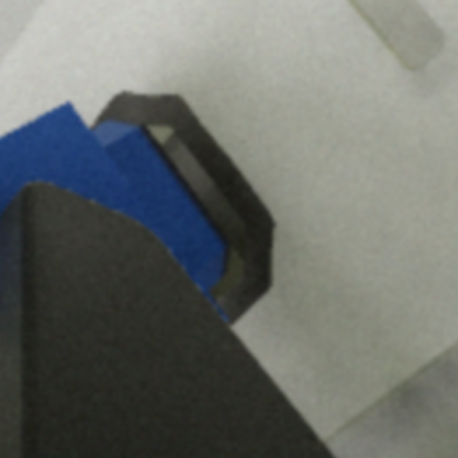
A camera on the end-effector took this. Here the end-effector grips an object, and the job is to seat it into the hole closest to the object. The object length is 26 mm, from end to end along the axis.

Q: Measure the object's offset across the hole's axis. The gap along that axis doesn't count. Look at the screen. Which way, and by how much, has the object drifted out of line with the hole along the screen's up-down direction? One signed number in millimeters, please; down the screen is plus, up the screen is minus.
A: -0.8 mm
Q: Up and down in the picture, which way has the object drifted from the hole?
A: Up
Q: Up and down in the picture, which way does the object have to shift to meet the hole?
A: Down
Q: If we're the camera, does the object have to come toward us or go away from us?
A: away from us
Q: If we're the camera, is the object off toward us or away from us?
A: toward us
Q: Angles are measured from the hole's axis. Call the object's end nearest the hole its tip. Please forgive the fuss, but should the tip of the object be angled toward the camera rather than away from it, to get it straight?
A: Yes
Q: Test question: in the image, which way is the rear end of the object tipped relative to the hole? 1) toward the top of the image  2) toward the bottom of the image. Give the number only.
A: 2
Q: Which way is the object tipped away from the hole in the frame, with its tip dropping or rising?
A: rising
